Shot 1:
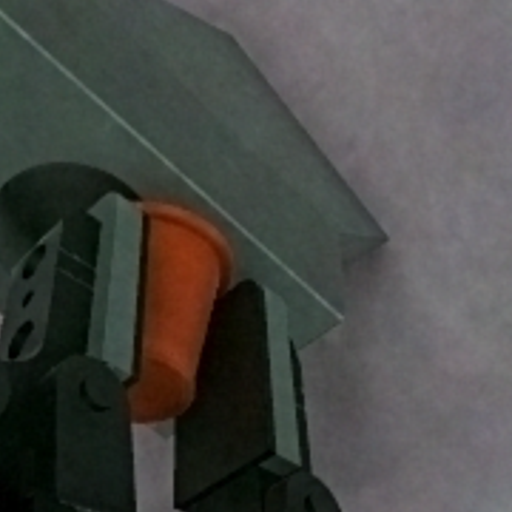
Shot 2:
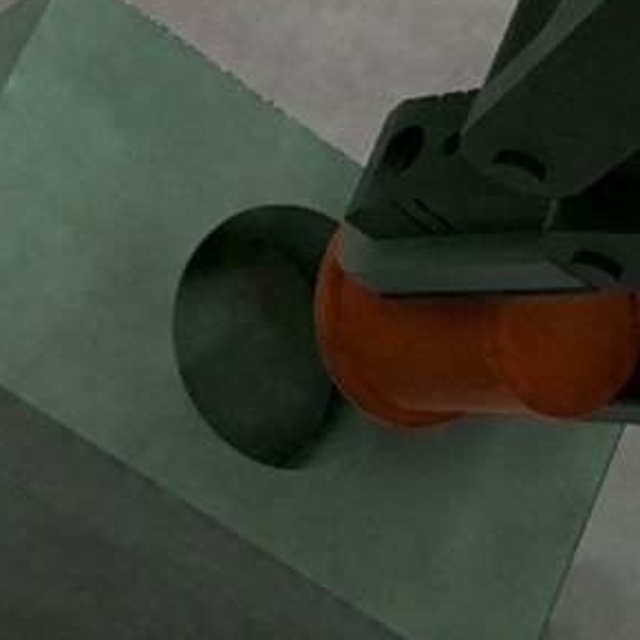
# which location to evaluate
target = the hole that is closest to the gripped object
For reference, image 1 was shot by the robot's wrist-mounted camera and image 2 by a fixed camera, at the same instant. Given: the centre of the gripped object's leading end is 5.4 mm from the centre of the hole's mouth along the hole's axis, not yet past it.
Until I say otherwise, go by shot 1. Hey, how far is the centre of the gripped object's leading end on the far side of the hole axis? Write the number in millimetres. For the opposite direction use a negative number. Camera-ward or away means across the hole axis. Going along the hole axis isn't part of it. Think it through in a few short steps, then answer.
Shot 1: leading end at (149, 258), hole at (72, 238)
Shot 2: leading end at (416, 302), hole at (292, 336)
Let g be the gap along the axis, d the offset away from shot 1's camera, and s the offset to the right in shot 1
s ≈ 14.8 mm
In shot 1 it looks -0.8 mm out along the axis: 0.59 g + 0.81 d - 0.05 s = -0.8
In shot 2 it looks -0.1 mm across the axis (down is positive): 0.97 d + 0.25 s = -0.1
Solving: g = 5.3 mm, d = -3.9 mm
=> -3.9
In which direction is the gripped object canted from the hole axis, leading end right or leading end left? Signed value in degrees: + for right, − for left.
-3
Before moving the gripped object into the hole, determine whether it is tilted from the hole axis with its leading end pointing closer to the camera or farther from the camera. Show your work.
If it were straight, the gripped object would be seen about 36° from end-on
It's seen about 50° from end-on
Its back end leans 50 - 36 = 14° farther from the camera, so its leading end points closer to the camera
=> closer
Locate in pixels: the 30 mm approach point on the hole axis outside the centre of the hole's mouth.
(39, 339)
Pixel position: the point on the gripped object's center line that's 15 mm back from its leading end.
(139, 323)
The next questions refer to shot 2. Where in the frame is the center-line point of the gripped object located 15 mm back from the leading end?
(495, 312)
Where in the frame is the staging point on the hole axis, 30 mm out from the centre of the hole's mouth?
(432, 299)
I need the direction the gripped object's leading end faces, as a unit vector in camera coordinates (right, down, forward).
[-0.44, -0.08, 0.89]
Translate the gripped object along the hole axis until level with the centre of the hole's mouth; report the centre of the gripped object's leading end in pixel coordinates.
(392, 308)
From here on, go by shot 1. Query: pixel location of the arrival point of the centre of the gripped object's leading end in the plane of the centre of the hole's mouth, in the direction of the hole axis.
(152, 242)
